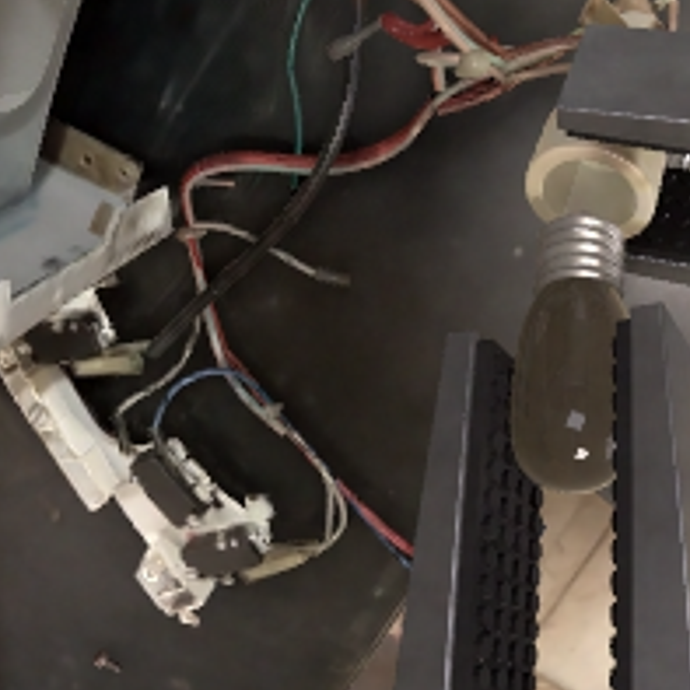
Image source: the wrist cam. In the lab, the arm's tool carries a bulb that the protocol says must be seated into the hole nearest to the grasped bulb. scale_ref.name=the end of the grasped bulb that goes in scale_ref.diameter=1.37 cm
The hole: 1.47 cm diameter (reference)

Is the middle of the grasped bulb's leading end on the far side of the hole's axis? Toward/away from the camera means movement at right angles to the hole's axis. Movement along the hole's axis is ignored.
Yes
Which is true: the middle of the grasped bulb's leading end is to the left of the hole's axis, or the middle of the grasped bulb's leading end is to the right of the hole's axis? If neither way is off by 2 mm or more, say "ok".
ok
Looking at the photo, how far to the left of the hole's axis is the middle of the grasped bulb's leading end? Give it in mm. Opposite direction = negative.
0
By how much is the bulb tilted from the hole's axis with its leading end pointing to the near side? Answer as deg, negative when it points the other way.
5
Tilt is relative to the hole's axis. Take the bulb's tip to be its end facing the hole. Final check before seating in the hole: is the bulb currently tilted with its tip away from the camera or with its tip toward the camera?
It is tilted with its tip 5° toward the camera.
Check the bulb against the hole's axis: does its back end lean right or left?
Right
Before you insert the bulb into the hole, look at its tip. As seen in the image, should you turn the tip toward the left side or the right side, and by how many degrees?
The right side, 12 degrees
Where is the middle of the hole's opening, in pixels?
[588, 198]
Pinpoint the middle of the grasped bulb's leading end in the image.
[581, 216]
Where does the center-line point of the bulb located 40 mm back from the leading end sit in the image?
[572, 450]
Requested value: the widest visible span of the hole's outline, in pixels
95 px
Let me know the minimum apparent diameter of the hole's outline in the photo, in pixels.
67 px
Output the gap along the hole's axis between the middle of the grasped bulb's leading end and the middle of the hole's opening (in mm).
2 mm
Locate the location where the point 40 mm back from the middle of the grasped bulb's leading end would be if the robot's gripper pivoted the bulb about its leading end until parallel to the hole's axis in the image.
[514, 426]
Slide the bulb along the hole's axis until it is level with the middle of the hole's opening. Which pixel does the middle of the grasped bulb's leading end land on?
[585, 205]
